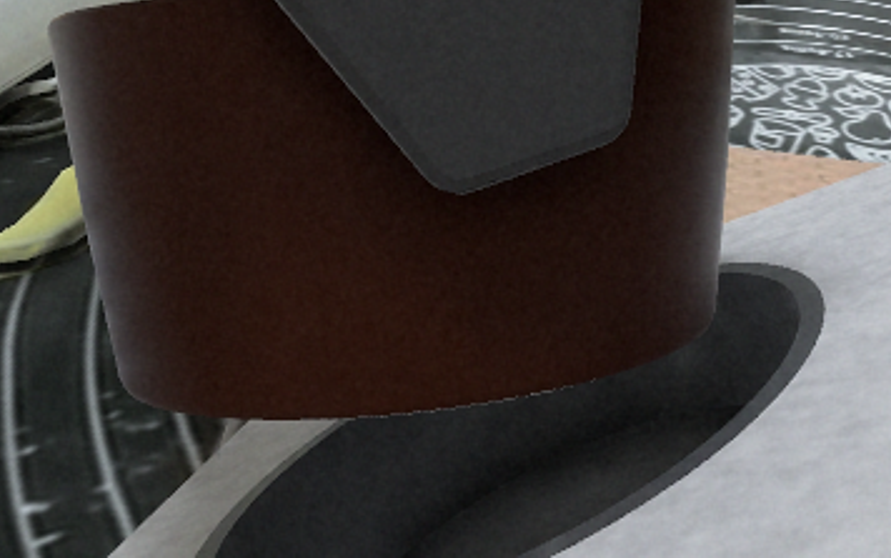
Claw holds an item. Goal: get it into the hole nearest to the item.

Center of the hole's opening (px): [514, 412]
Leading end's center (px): [434, 336]
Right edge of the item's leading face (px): [703, 302]
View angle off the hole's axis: 72°
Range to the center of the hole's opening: 11.9 cm
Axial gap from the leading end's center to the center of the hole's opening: 10.8 mm
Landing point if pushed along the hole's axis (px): [476, 434]
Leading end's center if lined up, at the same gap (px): [473, 315]
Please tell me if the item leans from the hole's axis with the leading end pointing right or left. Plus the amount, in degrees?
19° left
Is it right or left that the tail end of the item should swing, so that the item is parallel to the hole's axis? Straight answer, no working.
Left
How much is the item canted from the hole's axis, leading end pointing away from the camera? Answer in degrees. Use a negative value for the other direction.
-1
